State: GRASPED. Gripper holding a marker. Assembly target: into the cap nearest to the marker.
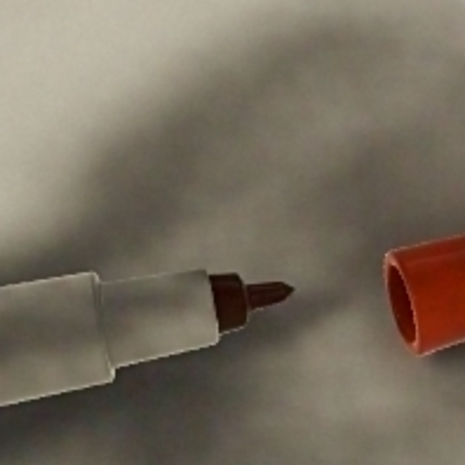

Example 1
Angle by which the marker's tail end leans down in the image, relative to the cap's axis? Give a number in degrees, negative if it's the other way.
-4

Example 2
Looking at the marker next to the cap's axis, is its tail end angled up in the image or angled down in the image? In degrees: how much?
up, 4 degrees

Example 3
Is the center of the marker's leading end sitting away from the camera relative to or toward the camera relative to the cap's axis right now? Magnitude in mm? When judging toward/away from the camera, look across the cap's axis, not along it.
away, 2.3 mm

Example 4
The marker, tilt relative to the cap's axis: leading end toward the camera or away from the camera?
away

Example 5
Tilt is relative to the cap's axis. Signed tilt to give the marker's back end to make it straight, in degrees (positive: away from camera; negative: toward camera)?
+4°

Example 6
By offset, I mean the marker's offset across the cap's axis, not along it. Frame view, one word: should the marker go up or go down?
down

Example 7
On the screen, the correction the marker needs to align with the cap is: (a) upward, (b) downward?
(b) downward

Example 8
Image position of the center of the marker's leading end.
(296, 288)

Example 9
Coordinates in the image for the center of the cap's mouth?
(400, 304)

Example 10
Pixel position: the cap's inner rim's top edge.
(390, 265)

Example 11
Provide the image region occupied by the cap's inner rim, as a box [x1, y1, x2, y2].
[387, 265, 414, 343]

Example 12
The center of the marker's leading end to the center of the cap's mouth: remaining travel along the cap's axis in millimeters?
14.1 mm

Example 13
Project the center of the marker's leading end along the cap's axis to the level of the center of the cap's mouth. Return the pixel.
(386, 265)
